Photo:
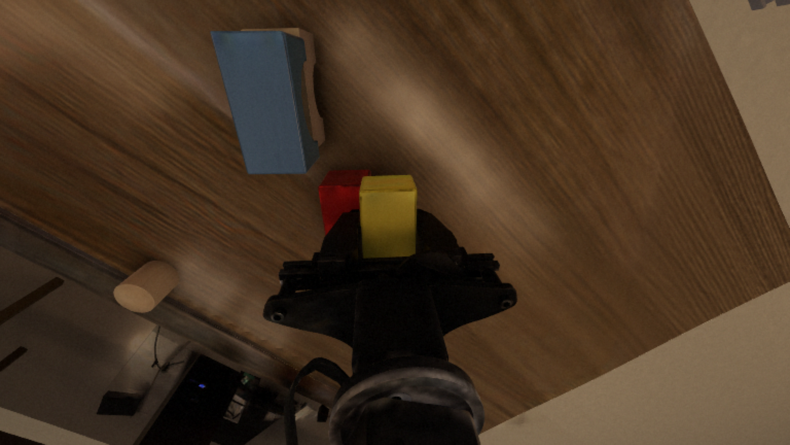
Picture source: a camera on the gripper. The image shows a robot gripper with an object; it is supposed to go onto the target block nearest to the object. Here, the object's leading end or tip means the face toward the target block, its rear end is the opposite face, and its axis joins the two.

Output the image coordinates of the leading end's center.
(387, 222)
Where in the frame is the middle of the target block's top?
(346, 228)
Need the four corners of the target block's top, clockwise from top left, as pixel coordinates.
(316, 185), (367, 184), (372, 266), (329, 267)
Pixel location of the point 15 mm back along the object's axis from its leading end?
(388, 232)
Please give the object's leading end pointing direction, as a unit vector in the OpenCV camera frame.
[-0.07, -0.39, 0.92]
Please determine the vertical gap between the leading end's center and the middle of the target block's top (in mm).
7.4
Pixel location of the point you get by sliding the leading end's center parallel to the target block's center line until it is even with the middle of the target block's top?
(387, 217)
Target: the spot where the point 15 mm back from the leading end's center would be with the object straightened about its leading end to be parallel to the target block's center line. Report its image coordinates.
(386, 234)
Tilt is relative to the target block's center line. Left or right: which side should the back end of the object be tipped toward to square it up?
Left
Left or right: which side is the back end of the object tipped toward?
Right
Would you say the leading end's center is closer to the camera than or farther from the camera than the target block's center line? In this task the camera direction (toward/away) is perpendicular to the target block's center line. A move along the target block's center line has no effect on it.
closer
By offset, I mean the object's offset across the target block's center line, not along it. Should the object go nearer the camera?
No
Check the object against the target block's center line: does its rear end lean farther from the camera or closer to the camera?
closer
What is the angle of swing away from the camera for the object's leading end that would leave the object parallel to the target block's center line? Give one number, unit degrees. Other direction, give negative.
-5
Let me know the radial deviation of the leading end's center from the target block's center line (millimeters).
28.3
